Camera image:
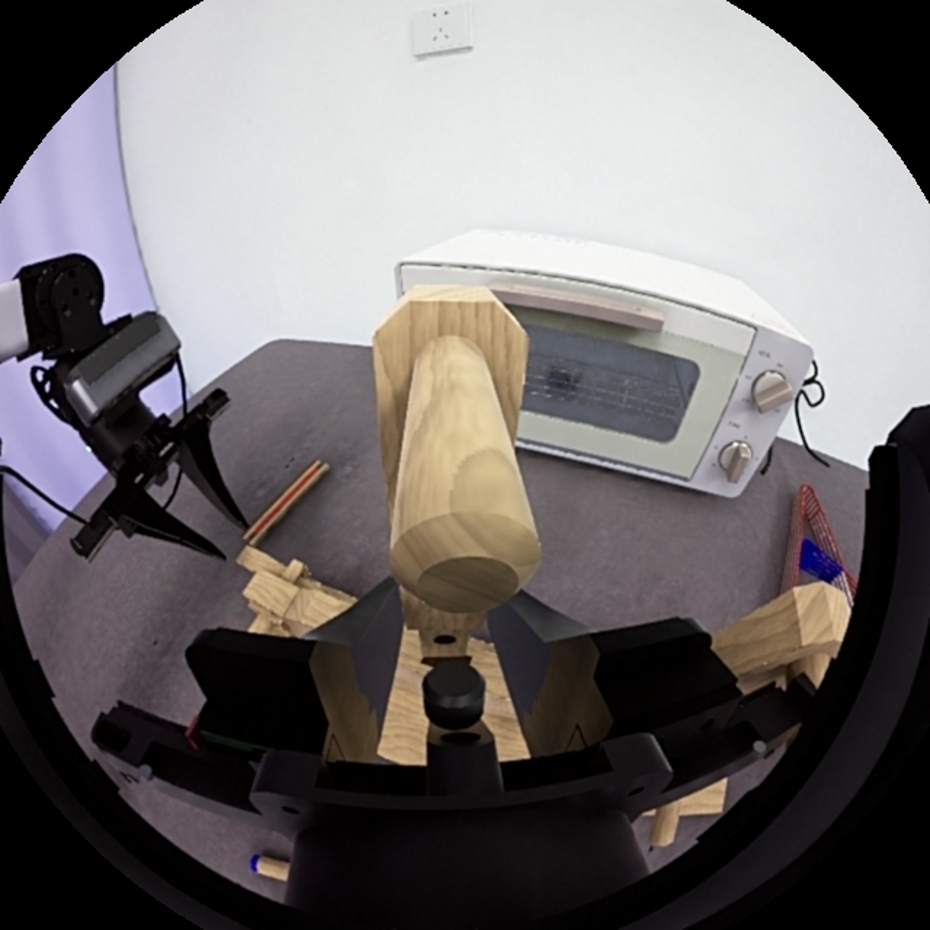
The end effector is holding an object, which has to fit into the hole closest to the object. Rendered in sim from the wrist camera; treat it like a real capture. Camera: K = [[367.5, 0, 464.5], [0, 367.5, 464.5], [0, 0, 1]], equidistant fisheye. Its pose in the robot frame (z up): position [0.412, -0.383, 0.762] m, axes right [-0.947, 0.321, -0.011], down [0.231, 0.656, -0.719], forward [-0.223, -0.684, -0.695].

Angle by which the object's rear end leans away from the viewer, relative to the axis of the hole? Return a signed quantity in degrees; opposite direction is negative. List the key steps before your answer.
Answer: If it were straight, the object would be seen about 18° from end-on
It's seen about 25° from end-on
Its rear end leans 25 - 18 = 7° away from the viewer, so its leading end points toward the viewer
=> 7

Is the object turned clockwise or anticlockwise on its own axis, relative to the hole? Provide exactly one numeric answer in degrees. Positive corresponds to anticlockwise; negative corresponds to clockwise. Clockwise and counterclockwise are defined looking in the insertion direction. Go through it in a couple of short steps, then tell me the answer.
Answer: Across its leading end, its midline runs from (421, 648) to (467, 647)
Matched to the hole, that would run from (423, 640) to (466, 654)
So it's rolled about 22° anticlockwise
=> 22

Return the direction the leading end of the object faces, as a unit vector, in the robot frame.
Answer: [0.10, 0.10, -0.99]

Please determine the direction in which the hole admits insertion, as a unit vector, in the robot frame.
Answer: [0.00, 0.00, -1.00]

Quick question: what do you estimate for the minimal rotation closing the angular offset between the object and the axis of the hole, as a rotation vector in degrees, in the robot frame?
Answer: [-6, 5, 0]

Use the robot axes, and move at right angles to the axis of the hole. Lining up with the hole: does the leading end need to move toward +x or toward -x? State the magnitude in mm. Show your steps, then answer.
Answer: Move to the right ≈ -0.4 mm, along [-0.99, 0.11, 0.00]
Move away from the viewer ≈ -2.7 mm, along [-0.11, -0.99, 0.00]
x: -0.4 × -0.99 + -2.7 × -0.11 = 0.7 mm
=> +x, 0.7 mm

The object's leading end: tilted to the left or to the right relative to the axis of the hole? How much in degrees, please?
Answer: left, 5°

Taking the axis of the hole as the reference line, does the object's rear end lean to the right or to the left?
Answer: right

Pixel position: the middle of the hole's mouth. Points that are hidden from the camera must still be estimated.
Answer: (446, 660)

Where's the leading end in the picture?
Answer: (444, 647)

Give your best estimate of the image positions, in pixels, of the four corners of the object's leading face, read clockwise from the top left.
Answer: (421, 639), (466, 638), (468, 656), (421, 657)

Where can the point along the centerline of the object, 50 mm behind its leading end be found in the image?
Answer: (444, 591)

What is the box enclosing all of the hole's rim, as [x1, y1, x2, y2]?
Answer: [420, 643, 471, 677]

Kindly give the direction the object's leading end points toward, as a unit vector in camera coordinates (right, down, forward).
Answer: [-0.05, 0.80, 0.60]

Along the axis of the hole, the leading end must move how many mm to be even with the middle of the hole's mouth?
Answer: Unclear from this far: probably 3 to 23 mm. A closer look would settle it.

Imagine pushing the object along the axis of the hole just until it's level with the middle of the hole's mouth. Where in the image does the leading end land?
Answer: (446, 655)
